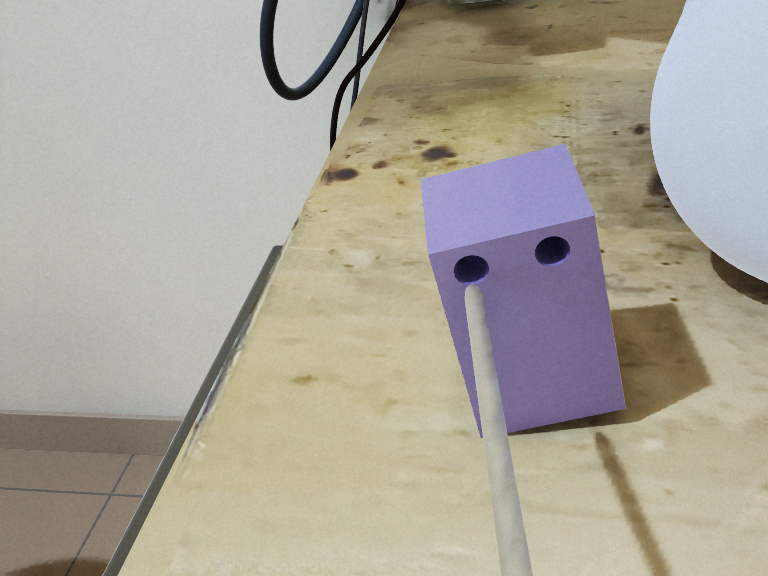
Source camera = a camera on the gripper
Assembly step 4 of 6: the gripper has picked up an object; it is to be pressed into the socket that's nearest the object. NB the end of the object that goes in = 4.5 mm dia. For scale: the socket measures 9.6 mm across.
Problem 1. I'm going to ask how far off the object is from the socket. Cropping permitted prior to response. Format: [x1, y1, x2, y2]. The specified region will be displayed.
[360, 210, 560, 410]
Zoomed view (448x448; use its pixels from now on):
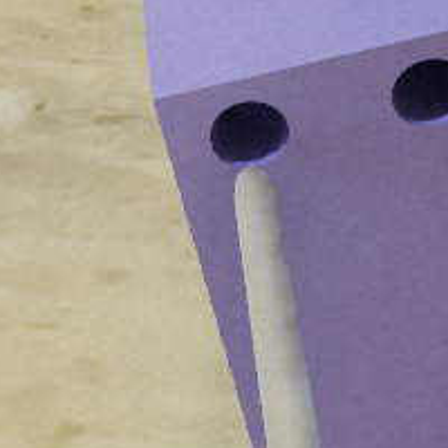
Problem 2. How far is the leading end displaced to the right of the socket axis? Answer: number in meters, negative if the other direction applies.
-0.0006
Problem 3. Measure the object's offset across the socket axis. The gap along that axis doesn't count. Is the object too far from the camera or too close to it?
Too close to the camera, by 4.6 mm.
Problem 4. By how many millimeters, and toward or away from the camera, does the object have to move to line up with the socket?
4.6 mm away from the camera.
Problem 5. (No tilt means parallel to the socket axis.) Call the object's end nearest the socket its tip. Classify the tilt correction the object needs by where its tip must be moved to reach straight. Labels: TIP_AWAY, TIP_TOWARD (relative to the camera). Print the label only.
TIP_TOWARD
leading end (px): (250, 170)
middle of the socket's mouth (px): (249, 135)
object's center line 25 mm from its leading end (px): (264, 259)
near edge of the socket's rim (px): (243, 101)
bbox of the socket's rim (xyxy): [209, 101, 289, 168]
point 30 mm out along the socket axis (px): (274, 282)
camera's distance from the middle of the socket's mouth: 25.2 cm
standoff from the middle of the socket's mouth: 0.0145 m
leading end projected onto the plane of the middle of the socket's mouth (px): (239, 104)
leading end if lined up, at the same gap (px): (260, 202)
